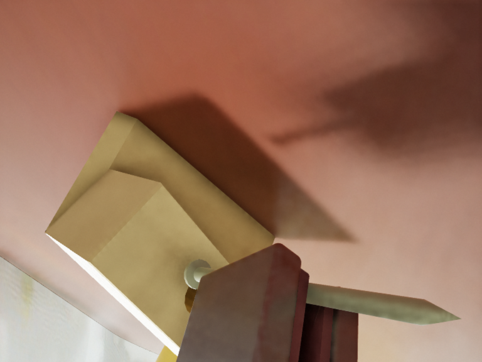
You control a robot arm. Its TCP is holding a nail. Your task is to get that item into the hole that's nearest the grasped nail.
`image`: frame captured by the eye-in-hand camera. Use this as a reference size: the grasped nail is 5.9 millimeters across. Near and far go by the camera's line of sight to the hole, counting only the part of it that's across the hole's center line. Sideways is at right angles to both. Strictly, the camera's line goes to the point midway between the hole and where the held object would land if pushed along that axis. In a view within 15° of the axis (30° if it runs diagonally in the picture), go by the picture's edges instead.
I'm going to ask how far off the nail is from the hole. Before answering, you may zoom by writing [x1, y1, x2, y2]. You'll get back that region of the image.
[100, 192, 270, 362]
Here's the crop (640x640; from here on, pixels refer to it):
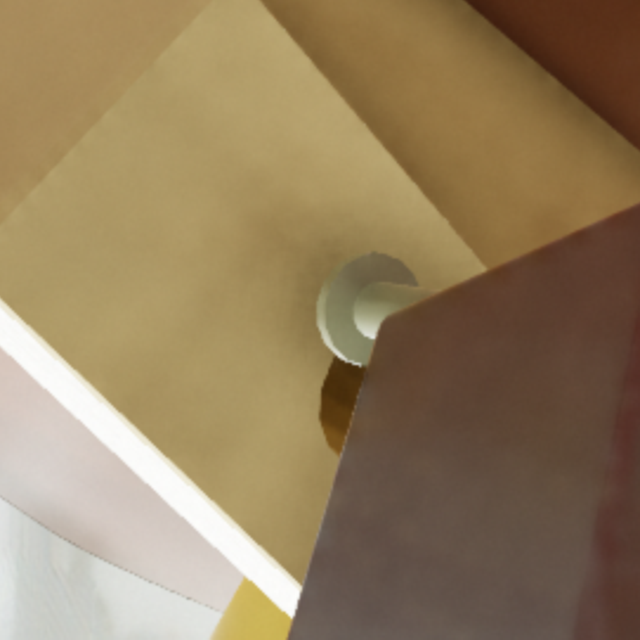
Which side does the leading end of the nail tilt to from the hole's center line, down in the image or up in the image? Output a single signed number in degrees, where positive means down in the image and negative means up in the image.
8
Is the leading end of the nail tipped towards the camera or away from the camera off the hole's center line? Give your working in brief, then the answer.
Leading end at (366, 308)
10 mm back along its center line: (461, 324)
If it were straight, that would be at (471, 361)
The difference has a component of 22.9 px towards the camera
At about 15.73 px/mm, that's 22.9 / 15.73 = 1.5 mm
Its rear end leans asin(1.5 / 10) = 9° that way, so its leading end points away from the camera
=> away
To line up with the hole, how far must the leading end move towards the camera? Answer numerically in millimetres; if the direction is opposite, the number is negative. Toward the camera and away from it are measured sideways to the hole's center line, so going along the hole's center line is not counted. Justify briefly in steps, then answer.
Leading end at (366, 308), hole at (388, 392)
Gap along the axis ≈ 5.0 mm
Pushed straight in, it lands at (319, 284)
Its miss has a component of 111.3 px towards the camera
Scale that way ≈ 14.27 px/mm
Offset = 111.3 / 14.27 = 7.8 mm
=> -7.8
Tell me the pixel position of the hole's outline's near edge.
(330, 363)
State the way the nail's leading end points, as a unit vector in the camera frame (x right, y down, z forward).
[-0.54, 0.07, 0.84]
